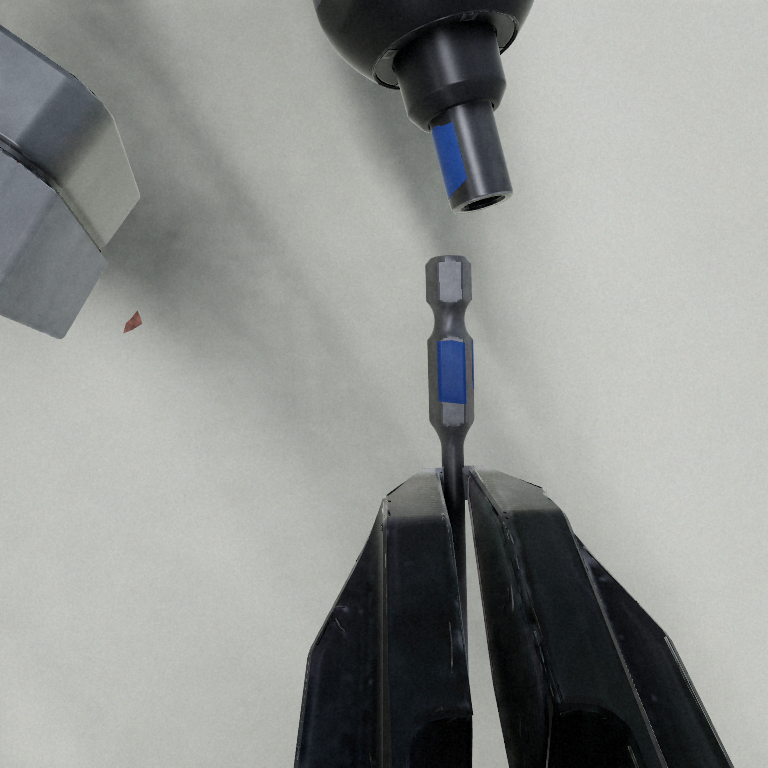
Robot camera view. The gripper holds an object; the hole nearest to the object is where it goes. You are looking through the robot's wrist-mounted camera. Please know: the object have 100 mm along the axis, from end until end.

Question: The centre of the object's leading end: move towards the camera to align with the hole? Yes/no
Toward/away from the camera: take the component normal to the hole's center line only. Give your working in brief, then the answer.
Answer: Leading end at (447, 257), hole at (482, 203)
Gap along the axis ≈ 7.5 mm
Pushed straight in, it lands at (435, 209)
Its miss has a component of 7.9 px towards the camera
Scale that way ≈ 1.18 px/mm
Offset = 7.9 / 1.18 = 6.7 mm
Answer: No

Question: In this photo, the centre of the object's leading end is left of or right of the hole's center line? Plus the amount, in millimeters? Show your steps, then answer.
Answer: Leading end at (447, 257), hole at (482, 203)
Gap along the axis ≈ 7.5 mm
Pushed straight in, it lands at (435, 209)
Its miss has a component of 47.0 px left
Scale that way ≈ 6.43 px/mm
Offset = 47.0 / 6.43 = 7.3 mm
Answer: Left, 7.3 mm

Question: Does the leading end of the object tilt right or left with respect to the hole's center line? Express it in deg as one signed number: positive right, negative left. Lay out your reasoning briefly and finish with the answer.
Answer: Leading end at (447, 257)
30 mm back along its center line: (452, 449)
If it were straight, that would be at (495, 444)
The difference has a component of 43.1 px left
At about 6.39 px/mm, that's 43.1 / 6.39 = 6.7 mm
Its tail end leans asin(6.7 / 30) = 13° that way, so its leading end points right
Answer: 13

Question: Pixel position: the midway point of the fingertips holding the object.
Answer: (452, 479)

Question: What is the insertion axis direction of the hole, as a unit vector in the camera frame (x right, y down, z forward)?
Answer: [-0.25, -0.97, -0.04]

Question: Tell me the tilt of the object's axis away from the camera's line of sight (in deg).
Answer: 84°

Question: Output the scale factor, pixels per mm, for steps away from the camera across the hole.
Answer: 1.1

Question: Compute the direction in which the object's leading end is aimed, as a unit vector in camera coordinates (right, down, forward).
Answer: [-0.03, -1.00, -0.08]

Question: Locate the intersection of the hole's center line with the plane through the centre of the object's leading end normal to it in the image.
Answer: (494, 249)
